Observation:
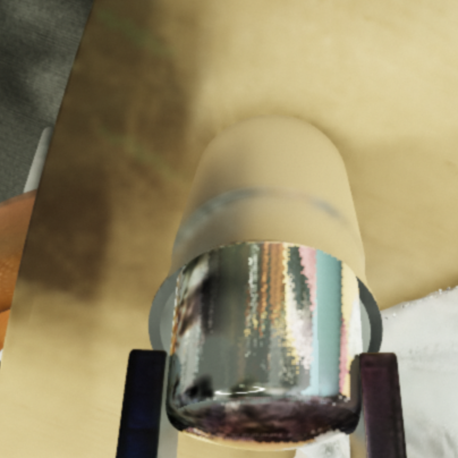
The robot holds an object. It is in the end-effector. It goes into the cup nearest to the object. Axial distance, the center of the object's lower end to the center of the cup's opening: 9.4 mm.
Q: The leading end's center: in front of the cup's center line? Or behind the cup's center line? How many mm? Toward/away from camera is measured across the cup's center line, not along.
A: in front, 23.7 mm
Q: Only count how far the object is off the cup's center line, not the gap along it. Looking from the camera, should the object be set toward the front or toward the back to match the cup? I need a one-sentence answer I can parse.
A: It should be set toward the back.
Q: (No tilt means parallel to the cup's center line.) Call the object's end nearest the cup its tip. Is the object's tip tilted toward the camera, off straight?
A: Yes.
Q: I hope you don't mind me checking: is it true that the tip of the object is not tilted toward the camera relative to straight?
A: No
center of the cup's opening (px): (264, 338)
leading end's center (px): (267, 288)
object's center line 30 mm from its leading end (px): (263, 427)
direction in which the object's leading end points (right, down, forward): [0.03, -0.81, 0.59]
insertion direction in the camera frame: [0.03, -0.53, 0.85]
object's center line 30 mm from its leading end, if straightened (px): (262, 397)
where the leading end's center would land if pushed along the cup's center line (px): (268, 261)
